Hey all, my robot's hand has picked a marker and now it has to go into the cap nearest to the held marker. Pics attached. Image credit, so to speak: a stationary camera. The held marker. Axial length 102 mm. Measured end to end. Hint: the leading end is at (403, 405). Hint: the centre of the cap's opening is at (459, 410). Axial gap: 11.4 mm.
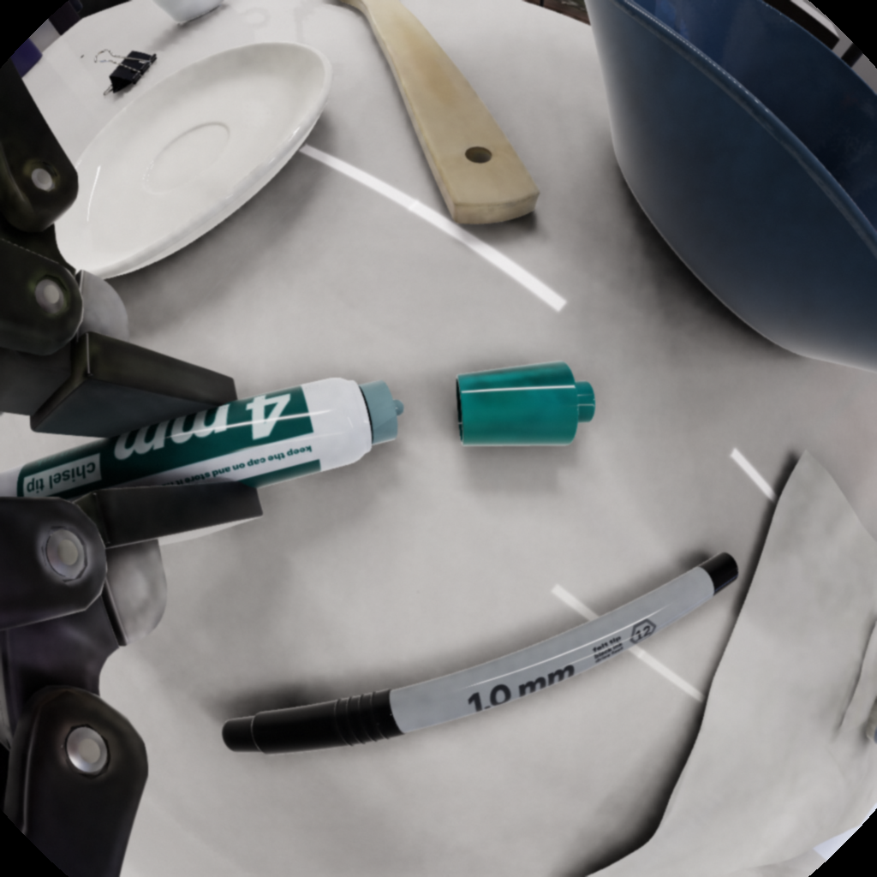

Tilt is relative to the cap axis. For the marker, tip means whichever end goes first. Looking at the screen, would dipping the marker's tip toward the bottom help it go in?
Yes
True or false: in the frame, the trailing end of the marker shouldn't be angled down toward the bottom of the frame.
True
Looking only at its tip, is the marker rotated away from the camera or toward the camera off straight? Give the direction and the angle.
Away from the camera, 23°
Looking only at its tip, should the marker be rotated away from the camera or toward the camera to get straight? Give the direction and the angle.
Toward the camera, 23°
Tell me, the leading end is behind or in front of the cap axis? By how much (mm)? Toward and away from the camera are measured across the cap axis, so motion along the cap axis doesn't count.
Unclear from this view: probably between 11.0 mm in front and 5.0 mm behind. A closer look or another angle would help.
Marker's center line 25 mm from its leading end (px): (284, 434)
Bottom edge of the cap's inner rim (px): (461, 442)
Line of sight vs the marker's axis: 72 degrees
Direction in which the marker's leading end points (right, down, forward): [0.90, -0.24, 0.37]
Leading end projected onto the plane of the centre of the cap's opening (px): (458, 401)
